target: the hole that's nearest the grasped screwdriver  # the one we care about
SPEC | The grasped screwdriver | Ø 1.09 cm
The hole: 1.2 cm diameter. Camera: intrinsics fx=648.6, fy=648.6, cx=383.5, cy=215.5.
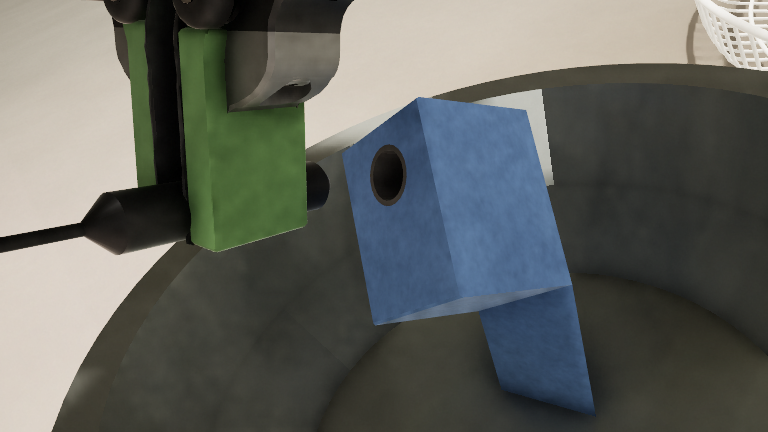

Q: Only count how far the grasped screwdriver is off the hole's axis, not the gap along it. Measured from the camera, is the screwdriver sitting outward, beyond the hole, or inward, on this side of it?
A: Outward
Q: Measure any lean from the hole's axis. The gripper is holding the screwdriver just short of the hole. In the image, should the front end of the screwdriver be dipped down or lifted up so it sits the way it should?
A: down
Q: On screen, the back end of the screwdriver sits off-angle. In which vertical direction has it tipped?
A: Down
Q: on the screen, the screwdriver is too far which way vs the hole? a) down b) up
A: a
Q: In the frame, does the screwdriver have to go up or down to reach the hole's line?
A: It has to go up in the frame.
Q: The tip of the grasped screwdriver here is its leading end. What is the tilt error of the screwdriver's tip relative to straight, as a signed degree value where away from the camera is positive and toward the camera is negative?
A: +14°
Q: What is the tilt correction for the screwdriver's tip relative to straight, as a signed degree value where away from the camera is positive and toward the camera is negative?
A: -14°
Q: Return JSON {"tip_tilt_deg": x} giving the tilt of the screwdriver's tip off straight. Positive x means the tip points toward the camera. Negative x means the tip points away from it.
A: {"tip_tilt_deg": -14}
